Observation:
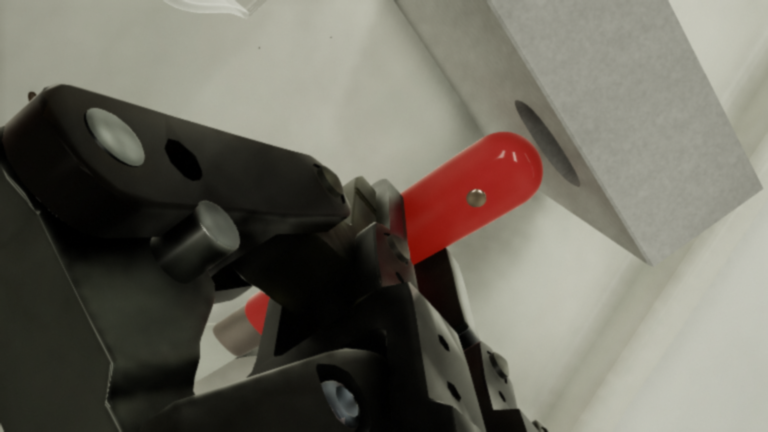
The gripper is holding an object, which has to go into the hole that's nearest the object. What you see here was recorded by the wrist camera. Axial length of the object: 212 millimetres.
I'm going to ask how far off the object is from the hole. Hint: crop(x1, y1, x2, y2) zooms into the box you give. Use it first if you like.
crop(330, 50, 590, 310)
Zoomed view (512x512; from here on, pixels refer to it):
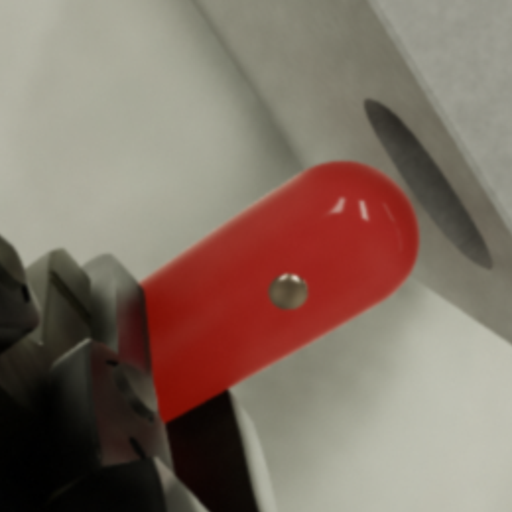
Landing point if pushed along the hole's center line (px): (425, 183)
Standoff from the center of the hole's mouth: 2.6 mm
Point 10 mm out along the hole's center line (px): (356, 236)
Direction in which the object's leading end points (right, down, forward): [0.79, -0.50, -0.35]

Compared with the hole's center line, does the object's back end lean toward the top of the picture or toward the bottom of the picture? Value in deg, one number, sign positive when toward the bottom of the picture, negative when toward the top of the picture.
-5

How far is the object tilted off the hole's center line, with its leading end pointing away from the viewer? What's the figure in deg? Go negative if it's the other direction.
-16

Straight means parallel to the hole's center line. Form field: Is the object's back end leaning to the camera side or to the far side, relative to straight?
The back end leans 16° to the far side.
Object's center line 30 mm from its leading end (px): (195, 327)
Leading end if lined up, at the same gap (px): (409, 198)
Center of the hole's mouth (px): (427, 184)
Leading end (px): (407, 197)
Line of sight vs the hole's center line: 78°
